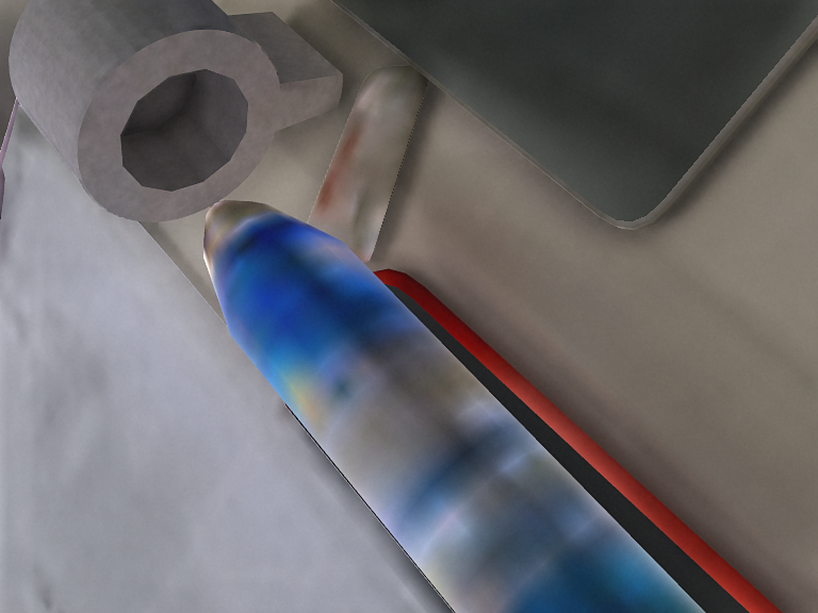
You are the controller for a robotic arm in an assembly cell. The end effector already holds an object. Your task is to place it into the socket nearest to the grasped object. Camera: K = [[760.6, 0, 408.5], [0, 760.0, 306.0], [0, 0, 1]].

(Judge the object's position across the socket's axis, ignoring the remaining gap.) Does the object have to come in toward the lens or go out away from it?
in

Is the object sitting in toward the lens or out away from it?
out

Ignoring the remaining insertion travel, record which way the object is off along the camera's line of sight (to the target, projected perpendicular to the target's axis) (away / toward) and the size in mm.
Away, 4 mm

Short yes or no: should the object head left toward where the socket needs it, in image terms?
No

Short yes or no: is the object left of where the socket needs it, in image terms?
Yes
